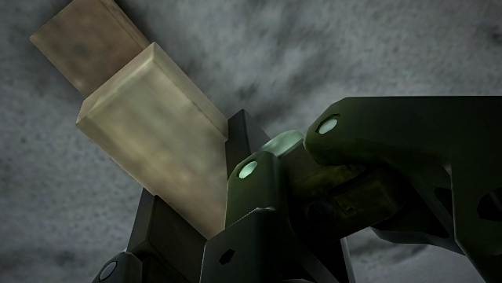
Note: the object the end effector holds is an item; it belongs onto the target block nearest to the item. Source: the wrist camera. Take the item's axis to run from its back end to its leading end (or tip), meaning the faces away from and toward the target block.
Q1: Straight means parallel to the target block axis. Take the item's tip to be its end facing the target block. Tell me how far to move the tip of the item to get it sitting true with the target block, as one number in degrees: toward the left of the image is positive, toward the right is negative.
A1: -4°
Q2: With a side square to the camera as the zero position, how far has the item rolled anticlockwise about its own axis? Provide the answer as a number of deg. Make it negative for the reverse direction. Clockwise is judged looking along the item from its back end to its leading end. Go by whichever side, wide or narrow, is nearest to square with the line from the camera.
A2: 33
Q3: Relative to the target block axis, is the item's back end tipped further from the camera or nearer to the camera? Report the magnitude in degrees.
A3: further, 4 degrees
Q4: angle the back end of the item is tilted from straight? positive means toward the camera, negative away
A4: -4°
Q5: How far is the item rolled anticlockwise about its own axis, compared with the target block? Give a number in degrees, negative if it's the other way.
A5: 1
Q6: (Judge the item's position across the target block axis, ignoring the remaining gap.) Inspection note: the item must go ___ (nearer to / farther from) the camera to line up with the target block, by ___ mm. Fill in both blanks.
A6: Nearer to, 3.8 mm
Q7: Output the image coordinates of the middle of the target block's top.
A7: (141, 105)
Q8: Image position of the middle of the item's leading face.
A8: (212, 164)
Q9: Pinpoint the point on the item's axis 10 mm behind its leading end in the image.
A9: (214, 183)
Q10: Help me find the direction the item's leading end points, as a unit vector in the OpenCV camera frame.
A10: [-0.13, -0.47, 0.87]
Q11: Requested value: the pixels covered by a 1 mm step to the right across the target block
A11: 3.1
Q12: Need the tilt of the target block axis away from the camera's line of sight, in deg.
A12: 21 degrees
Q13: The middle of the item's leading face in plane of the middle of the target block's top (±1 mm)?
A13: no
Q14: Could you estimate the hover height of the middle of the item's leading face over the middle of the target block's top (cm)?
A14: 2.95 cm
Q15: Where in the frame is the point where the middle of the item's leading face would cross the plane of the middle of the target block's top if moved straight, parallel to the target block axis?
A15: (211, 126)
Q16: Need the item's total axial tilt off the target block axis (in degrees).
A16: 6 degrees
